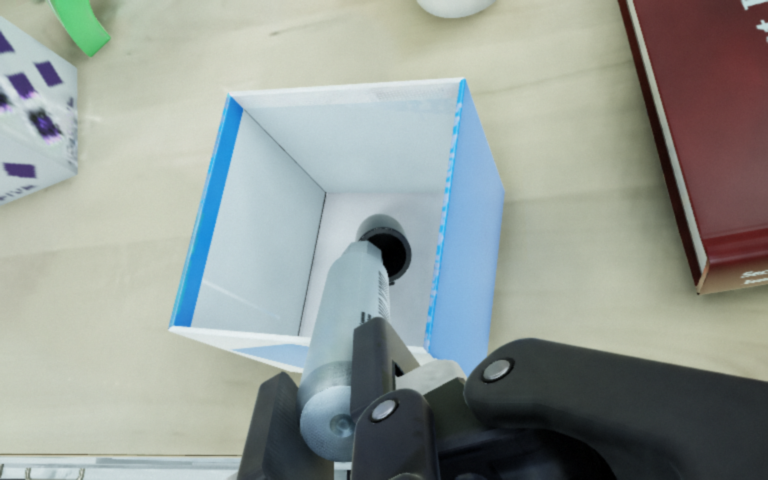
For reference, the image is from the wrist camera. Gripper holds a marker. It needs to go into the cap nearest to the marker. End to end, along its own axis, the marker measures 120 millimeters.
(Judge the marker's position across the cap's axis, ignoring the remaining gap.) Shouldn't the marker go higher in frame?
Yes

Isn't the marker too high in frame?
No

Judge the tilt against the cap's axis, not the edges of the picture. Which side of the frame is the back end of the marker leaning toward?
Left

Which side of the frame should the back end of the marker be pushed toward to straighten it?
Right

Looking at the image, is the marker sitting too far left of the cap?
Yes

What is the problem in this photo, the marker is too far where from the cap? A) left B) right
A

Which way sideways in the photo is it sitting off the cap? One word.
left

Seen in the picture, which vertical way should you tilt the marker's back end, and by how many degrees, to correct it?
Up, 2°

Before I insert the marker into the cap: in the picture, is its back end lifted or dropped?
Dropped
